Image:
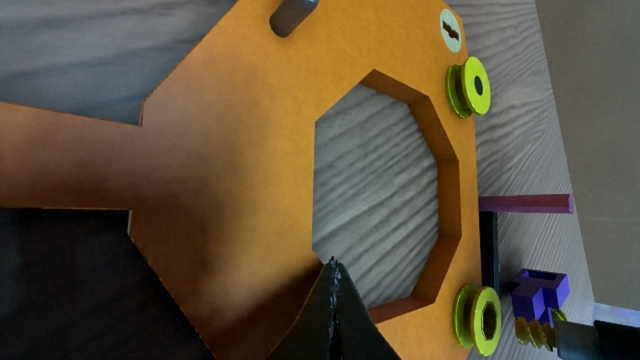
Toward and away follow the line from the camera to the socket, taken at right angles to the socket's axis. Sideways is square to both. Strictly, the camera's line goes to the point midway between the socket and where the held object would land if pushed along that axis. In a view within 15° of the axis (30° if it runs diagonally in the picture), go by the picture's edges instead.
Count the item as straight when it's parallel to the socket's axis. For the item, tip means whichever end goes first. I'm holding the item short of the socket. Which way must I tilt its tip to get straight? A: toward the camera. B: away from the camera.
B
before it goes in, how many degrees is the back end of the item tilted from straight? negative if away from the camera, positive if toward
-11°
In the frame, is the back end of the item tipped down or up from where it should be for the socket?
up
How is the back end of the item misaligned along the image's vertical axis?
Tilted up
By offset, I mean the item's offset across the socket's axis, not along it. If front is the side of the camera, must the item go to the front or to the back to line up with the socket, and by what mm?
To the back, 4.2 mm.
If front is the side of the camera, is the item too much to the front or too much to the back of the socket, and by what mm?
Too much to the front, 4.2 mm.
